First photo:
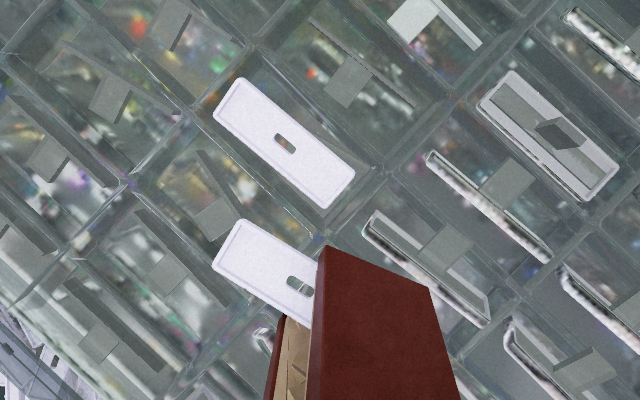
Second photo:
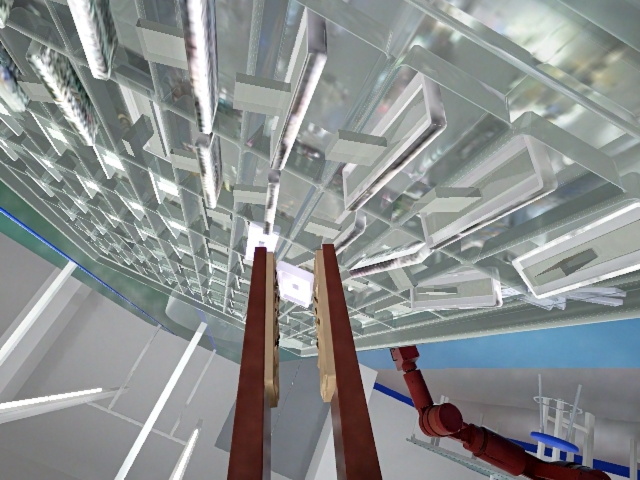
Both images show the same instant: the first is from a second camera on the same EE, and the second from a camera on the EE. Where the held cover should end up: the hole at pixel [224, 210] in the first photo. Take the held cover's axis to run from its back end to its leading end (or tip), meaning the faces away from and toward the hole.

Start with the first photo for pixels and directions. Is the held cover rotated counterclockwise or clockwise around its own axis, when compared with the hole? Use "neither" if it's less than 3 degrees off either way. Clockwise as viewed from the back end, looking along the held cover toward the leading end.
Counterclockwise

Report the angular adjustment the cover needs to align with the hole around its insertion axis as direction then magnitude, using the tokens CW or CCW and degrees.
CW 12.3

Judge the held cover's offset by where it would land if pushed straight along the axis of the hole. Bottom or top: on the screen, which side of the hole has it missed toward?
bottom

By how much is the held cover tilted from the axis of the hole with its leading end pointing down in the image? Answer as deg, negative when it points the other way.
1.2

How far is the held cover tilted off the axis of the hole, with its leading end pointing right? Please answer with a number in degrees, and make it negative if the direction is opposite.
1.4

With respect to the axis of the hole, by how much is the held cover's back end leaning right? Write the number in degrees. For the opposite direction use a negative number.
-1.4
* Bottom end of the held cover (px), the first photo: (300, 285)
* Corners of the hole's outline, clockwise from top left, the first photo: (191, 119), (316, 237), (256, 300), (133, 183)
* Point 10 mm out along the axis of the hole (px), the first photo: (213, 213)
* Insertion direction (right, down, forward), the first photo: [0.04, -0.04, 1.00]
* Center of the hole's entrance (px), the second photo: (304, 269)
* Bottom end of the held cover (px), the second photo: (297, 282)
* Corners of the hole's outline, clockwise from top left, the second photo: (291, 243), (340, 267), (313, 289), (275, 270)
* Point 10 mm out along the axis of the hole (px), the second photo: (294, 289)
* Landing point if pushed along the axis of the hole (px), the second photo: (312, 249)
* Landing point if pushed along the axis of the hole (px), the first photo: (305, 271)
